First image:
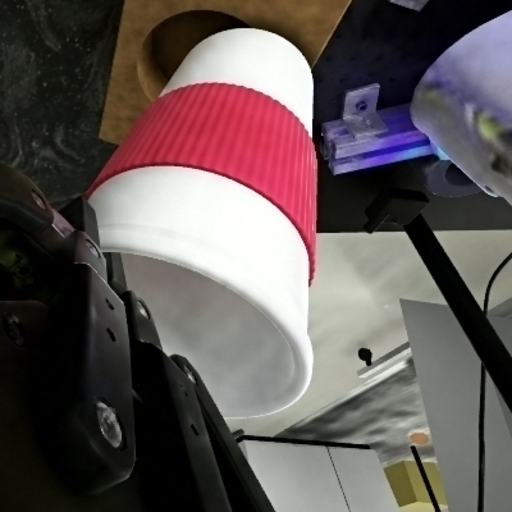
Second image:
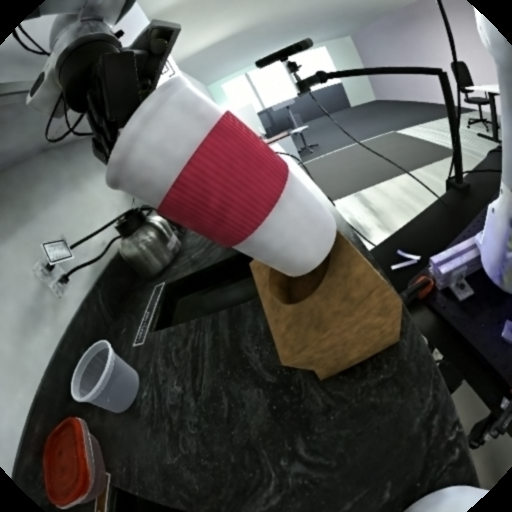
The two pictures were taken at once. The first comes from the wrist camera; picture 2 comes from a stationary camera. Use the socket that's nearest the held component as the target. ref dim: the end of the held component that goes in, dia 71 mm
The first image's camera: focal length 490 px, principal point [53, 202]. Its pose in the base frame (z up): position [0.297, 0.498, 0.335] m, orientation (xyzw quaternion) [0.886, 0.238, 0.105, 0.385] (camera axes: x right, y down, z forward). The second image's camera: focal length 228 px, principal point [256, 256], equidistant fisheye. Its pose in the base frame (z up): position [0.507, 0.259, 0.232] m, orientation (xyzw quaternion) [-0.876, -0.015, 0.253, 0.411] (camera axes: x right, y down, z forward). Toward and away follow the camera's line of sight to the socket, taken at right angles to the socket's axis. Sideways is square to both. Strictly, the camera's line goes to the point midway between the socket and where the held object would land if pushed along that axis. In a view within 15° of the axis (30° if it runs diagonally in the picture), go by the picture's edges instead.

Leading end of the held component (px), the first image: [241, 88]
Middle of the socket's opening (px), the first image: [201, 74]
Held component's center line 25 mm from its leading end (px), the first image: [232, 114]
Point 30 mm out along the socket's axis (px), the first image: [188, 105]
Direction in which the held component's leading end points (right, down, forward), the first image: [0.42, -0.66, 0.63]
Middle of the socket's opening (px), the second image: [296, 266]
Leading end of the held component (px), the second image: [306, 242]
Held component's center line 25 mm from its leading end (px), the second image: [287, 228]
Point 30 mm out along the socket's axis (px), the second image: [273, 251]
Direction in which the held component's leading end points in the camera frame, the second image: [0.76, 0.46, 0.46]
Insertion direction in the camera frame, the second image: [0.74, 0.44, 0.51]
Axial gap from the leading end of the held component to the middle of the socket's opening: 7.7 mm
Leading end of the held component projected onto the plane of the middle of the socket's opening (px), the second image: [311, 246]
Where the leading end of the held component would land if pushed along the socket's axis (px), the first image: [244, 80]
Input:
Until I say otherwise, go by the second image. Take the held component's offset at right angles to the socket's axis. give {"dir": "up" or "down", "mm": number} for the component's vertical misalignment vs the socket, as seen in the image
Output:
{"dir": "up", "mm": 22.7}
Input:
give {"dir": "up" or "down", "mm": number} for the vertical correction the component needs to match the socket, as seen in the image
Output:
{"dir": "down", "mm": 22.7}
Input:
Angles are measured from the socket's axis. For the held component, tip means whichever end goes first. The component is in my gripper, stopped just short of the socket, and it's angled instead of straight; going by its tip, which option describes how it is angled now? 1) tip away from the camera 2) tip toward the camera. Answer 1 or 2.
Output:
2
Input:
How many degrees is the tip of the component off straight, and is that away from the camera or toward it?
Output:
3°, toward the camera
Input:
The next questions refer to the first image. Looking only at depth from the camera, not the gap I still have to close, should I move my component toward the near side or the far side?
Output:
Toward the far side.
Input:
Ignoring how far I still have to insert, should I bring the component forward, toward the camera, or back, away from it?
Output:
I should bring it back.
